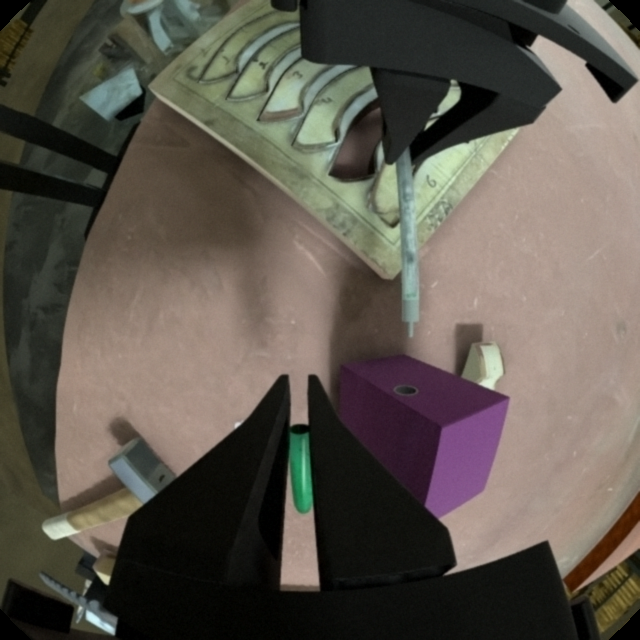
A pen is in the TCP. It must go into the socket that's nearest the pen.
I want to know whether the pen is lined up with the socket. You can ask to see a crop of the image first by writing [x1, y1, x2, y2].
[310, 240, 490, 420]
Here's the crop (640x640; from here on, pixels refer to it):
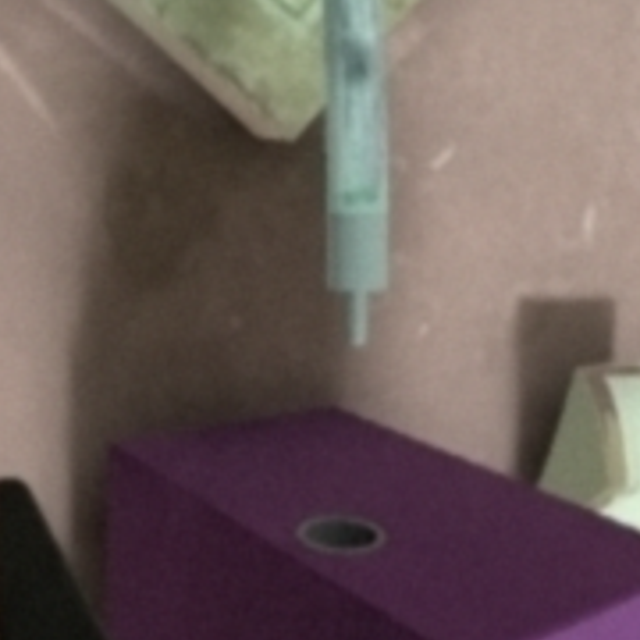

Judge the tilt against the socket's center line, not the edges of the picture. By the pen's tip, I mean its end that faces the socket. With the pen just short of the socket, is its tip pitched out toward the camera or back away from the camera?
Out toward the camera

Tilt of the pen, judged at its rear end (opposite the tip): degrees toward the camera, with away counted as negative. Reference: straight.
-6°

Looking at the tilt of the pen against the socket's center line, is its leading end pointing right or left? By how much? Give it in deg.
right, 2 degrees

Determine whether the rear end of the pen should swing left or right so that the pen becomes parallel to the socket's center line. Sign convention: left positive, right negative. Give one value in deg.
-2

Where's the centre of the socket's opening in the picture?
(341, 534)

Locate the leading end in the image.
(356, 346)

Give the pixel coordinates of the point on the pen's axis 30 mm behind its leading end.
(355, 103)

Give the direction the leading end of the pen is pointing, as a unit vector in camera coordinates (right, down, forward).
[0.01, 1.00, 0.07]

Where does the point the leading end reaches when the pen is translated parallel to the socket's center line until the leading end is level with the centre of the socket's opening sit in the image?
(342, 533)
